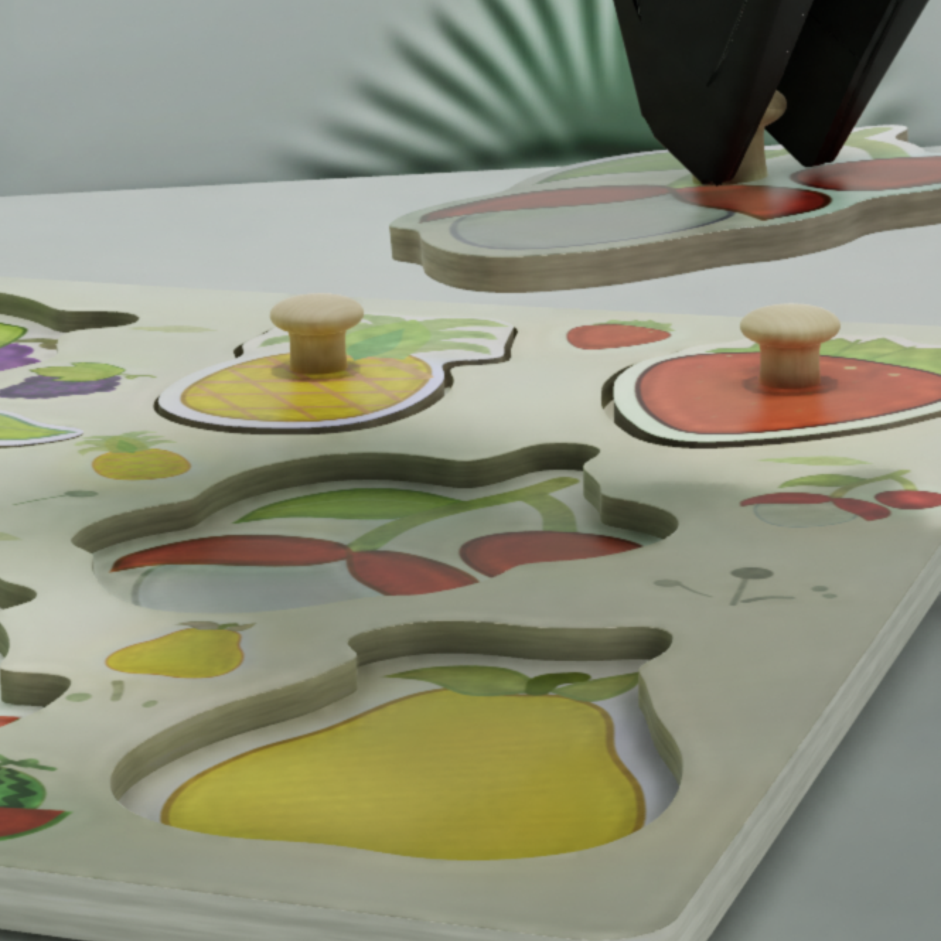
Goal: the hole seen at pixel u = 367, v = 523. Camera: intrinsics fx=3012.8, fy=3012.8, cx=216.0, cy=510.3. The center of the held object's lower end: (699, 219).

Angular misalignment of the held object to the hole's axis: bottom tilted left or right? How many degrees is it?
5 degrees right
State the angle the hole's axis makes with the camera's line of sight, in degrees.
74
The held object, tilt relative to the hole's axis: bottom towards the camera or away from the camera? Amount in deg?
1 degree towards
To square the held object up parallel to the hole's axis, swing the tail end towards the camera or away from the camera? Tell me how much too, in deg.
1 degree towards
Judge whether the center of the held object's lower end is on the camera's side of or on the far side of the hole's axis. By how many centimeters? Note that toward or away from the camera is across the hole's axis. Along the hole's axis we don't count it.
0.74 cm to the camera's side
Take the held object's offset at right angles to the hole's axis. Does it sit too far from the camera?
No.
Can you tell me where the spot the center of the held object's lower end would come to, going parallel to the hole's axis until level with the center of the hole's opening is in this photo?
(695, 540)
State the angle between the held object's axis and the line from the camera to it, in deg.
80
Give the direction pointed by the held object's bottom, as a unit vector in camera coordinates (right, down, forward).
[0.11, 0.96, 0.25]
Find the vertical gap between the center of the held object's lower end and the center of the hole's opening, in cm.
3.64
